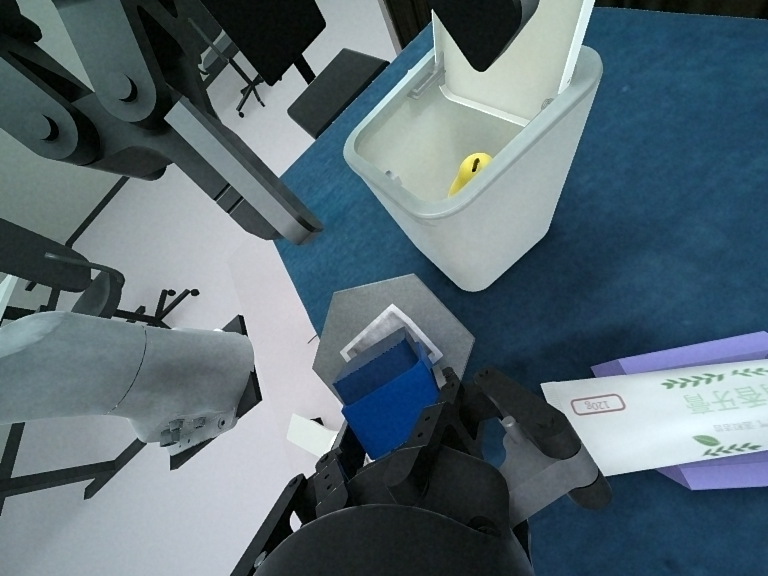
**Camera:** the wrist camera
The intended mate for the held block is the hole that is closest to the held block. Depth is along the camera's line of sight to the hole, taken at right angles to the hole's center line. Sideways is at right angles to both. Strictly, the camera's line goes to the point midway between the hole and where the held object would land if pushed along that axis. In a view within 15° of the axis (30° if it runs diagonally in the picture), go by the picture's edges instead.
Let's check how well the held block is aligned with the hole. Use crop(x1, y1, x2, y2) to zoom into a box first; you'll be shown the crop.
crop(250, 290, 460, 500)
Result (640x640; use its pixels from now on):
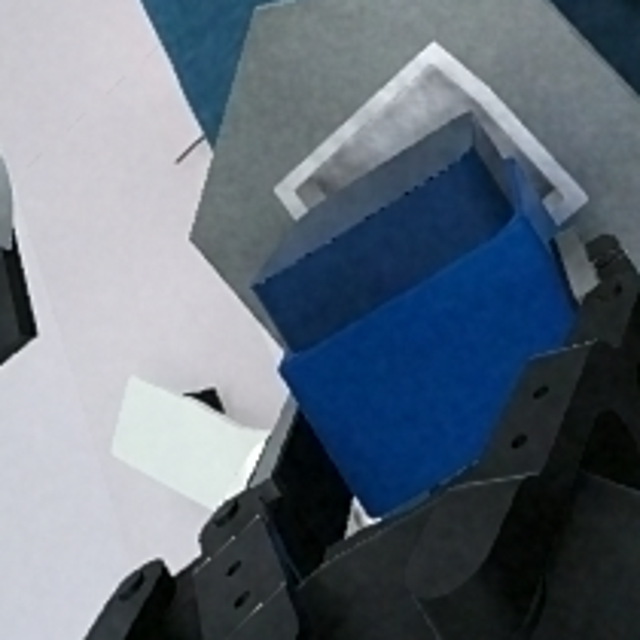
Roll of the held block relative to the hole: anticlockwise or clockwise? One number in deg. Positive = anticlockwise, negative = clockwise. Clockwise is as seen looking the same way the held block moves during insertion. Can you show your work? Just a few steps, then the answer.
Across its leading end, its midline runs from (346, 296) to (530, 184)
Matched to the hole, that would run from (358, 312) to (518, 168)
So it's rolled about 10° clockwise
Answer: -10
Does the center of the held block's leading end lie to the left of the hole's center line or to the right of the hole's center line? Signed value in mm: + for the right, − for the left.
9.5
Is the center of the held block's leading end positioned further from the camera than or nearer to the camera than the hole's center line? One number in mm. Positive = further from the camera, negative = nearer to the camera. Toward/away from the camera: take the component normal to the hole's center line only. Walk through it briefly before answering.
Leading end at (437, 241), hole at (423, 196)
Gap along the axis ≈ 16.8 mm
Pushed straight in, it lands at (444, 222)
Its miss has a component of 14.1 px further from the camera
Scale that way ≈ 3.08 px/mm
Offset = 14.1 / 3.08 = 4.6 mm
Answer: 4.6
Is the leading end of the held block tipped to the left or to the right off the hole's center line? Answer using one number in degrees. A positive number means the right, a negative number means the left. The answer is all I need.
-4
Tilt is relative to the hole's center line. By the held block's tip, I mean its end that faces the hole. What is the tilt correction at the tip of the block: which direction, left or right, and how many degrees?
Right, 4°
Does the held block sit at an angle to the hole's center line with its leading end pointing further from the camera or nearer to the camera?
further
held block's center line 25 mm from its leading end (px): (433, 272)
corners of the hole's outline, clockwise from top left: (288, 194), (437, 57), (566, 198), (408, 333)
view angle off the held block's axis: 19°
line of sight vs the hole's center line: 18°
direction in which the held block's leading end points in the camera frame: [0.08, -0.01, 1.00]
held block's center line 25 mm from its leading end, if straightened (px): (425, 273)
